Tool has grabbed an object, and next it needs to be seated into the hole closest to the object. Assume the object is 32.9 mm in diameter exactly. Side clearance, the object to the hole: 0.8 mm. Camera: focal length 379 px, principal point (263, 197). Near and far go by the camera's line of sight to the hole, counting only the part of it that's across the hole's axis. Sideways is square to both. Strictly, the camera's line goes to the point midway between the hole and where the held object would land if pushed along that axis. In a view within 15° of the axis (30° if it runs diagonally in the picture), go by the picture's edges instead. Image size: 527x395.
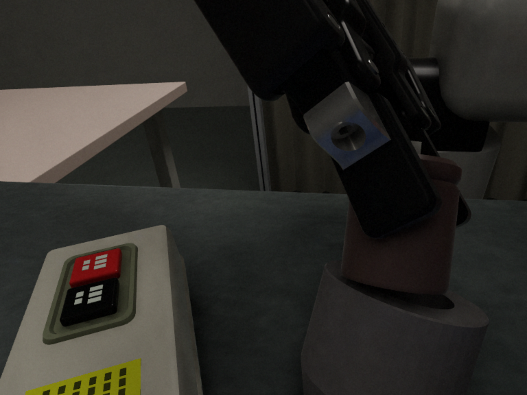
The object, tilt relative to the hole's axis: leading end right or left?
right
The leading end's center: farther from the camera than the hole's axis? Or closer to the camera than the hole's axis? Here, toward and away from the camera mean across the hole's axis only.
closer
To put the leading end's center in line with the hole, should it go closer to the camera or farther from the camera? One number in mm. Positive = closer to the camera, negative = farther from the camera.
-13.3
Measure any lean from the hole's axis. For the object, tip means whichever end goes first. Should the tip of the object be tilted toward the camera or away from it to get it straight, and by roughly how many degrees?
Away from the camera, 5°
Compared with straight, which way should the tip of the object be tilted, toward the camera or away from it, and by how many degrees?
Away from the camera, 5°
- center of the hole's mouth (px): (401, 287)
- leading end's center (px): (392, 282)
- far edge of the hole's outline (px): (403, 277)
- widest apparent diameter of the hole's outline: 107 px
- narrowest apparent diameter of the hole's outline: 22 px
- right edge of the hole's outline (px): (454, 304)
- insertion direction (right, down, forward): [-0.24, 0.97, 0.10]
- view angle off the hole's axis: 77 deg
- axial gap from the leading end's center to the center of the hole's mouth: 3.5 mm
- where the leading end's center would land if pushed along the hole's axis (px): (389, 292)
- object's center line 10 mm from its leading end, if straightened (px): (400, 252)
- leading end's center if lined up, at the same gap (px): (404, 277)
